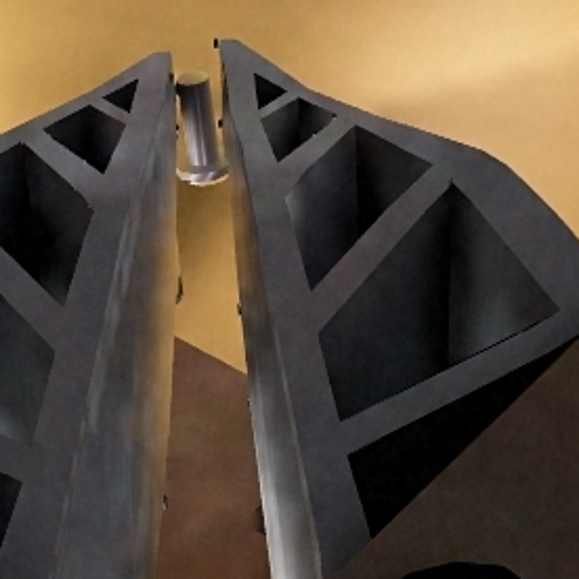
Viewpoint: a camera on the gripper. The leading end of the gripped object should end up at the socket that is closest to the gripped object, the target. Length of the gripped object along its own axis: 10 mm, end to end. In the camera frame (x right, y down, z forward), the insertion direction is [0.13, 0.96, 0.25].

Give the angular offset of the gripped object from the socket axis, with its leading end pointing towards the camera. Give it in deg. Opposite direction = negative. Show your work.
Leading end at [208, 178]
10 mm back along its center line: [191, 72]
If it were straight, that would be at [192, 68]
The difference has a component of 3.3 px towards the camera
At about 3.09 px/mm, that's 3.3 / 3.09 = 1.1 mm
Its back end leans asin(1.1 / 10) = 6° that way, so its leading end points away from the camera
So: -6
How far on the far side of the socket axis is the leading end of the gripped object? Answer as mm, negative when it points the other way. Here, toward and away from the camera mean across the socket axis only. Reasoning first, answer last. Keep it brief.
Leading end at [208, 178], socket at [286, 516]
Gap along the axis ≈ 27.6 mm
Pushed straight in, it lands at [247, 460]
Its miss has a component of 60.5 px away from the camera
Scale that way ≈ 6.16 px/mm
Offset = 60.5 / 6.16 = 9.8 mm
So: 9.8
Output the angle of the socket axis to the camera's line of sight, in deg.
58°
